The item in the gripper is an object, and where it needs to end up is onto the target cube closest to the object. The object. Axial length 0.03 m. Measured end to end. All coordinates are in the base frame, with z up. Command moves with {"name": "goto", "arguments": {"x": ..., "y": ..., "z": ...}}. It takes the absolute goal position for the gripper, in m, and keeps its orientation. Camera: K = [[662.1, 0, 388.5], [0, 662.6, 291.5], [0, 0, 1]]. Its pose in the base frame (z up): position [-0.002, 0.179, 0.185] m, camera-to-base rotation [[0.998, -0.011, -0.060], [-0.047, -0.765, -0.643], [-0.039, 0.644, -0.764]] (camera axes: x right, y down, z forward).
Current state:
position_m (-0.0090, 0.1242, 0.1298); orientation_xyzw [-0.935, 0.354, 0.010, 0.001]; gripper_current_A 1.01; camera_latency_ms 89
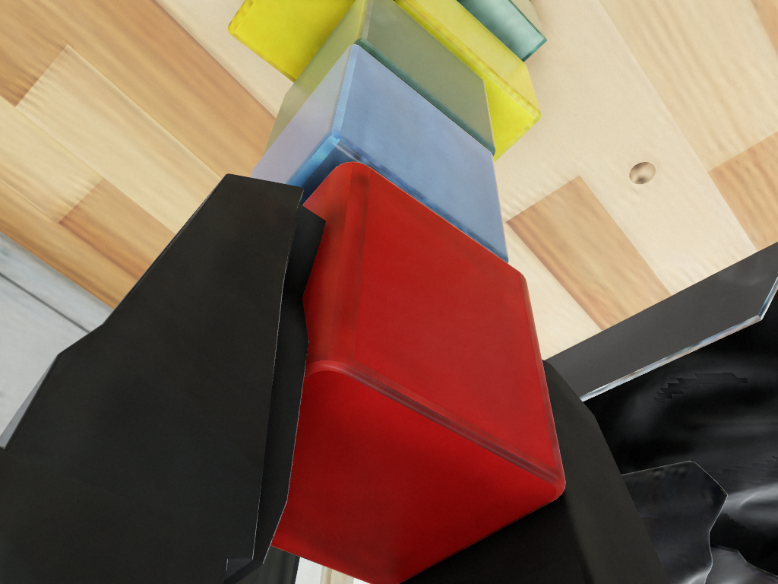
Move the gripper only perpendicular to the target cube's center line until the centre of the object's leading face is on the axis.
{"name": "goto", "arguments": {"x": -0.0115, "y": 0.1248, "z": 0.1298}}
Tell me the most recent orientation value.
[-0.935, 0.354, 0.010, 0.001]
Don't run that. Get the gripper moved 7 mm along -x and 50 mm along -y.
{"name": "goto", "arguments": {"x": -0.0160, "y": 0.0742, "z": 0.1298}}
